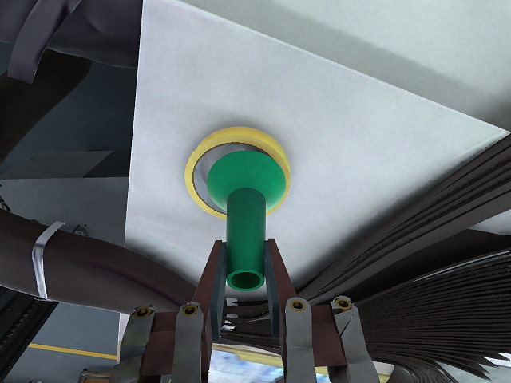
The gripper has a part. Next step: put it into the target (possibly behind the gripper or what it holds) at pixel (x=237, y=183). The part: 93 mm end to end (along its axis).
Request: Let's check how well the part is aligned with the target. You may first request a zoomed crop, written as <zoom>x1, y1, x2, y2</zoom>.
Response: <zoom>110, 110, 370, 370</zoom>
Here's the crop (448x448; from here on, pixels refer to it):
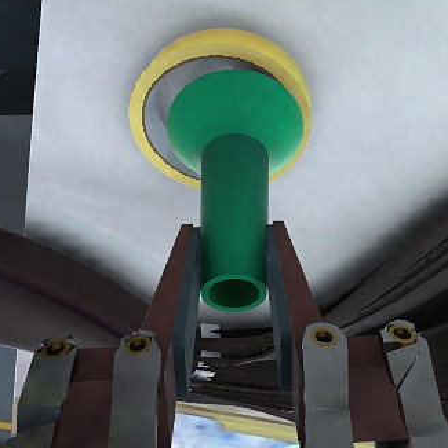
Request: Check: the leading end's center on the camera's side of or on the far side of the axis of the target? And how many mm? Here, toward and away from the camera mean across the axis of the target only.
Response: Camera's side, 4 mm
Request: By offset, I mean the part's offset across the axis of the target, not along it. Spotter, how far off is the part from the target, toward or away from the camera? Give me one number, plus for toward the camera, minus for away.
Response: +4 mm
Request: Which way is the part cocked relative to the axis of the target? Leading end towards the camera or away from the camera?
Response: Towards
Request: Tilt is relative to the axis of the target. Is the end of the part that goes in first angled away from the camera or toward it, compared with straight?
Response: toward
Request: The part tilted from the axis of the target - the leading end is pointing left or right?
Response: Left
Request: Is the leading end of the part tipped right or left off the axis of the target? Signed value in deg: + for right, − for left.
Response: -1.9
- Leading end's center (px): (235, 129)
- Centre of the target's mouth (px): (220, 126)
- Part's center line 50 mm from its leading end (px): (233, 200)
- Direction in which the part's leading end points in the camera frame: [-0.02, -0.62, 0.79]
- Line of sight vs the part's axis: 36.6°
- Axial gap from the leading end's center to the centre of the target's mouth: 8 mm
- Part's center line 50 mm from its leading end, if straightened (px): (230, 193)
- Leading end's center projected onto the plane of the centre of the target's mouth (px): (235, 121)
